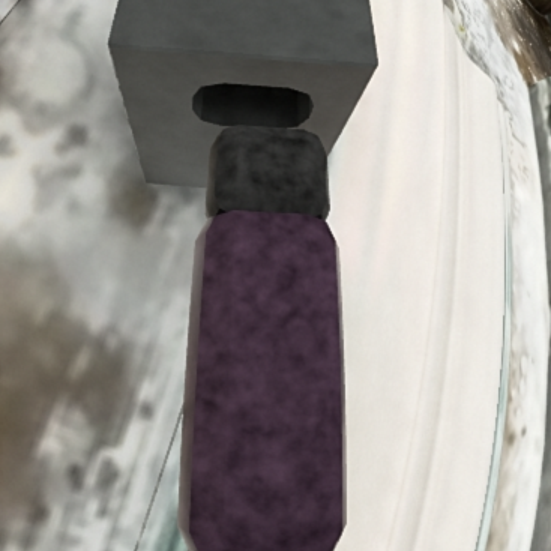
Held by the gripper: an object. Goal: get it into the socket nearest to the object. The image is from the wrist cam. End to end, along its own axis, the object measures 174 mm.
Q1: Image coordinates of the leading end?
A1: [267, 138]
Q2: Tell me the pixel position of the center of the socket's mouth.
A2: [252, 108]
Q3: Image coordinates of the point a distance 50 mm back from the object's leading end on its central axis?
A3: [261, 474]
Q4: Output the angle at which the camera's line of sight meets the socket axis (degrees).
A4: 61°
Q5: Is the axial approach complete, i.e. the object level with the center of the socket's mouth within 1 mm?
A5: No
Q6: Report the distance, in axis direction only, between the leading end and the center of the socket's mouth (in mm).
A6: 10 mm
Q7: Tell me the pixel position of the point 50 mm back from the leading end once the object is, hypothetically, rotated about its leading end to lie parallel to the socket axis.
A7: [261, 467]
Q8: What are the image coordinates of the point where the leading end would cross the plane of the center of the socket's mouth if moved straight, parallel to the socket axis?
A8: [268, 86]
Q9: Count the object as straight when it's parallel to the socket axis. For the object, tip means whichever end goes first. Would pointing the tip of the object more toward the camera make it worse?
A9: No
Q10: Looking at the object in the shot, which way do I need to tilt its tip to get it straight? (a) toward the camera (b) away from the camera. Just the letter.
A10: a
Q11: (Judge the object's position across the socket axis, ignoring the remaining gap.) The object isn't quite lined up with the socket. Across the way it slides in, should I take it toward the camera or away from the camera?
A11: away
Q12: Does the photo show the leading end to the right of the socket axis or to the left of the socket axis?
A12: Right
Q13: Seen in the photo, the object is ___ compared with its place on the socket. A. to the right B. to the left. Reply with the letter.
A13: A
